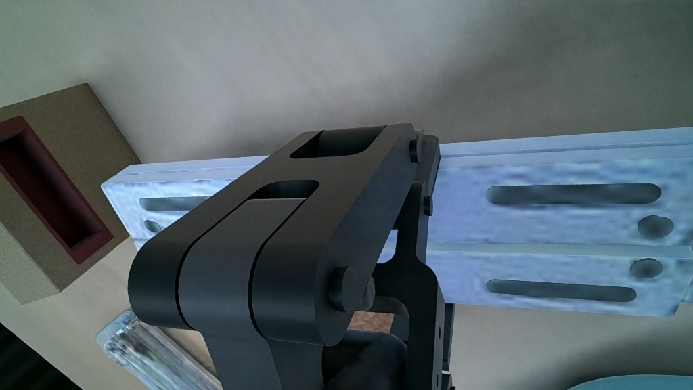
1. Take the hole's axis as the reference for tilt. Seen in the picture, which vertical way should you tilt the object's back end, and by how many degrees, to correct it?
Up, 15°

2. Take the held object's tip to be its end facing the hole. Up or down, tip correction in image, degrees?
Down 15°

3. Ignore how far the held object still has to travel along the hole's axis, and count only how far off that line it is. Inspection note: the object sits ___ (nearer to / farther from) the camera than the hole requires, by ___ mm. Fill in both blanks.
Farther from, 7.0 mm

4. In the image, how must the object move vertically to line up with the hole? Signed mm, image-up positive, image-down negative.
+33.8 mm

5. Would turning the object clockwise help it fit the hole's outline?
Yes.
